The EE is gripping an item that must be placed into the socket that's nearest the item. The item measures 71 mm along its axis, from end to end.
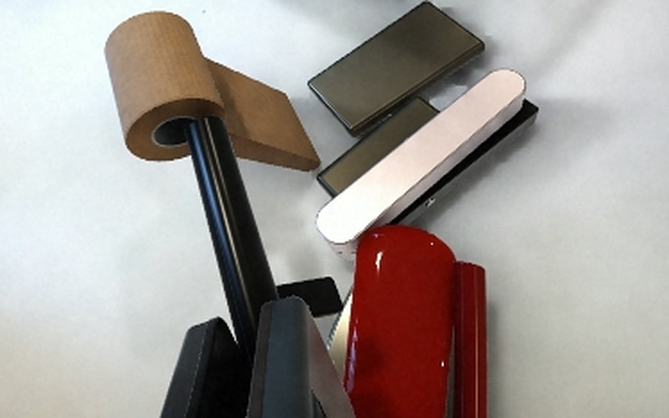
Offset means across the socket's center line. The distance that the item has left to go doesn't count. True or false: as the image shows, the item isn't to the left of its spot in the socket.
True
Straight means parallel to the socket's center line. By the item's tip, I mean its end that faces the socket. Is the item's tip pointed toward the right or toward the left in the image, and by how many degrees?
Toward the right, 3.8°
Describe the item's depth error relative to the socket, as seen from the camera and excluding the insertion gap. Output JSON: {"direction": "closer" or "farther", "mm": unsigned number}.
{"direction": "closer", "mm": 3.4}
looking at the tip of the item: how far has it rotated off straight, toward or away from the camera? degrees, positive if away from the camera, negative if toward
-3.6°
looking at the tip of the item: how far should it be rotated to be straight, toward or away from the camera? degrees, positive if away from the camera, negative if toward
+3.6°
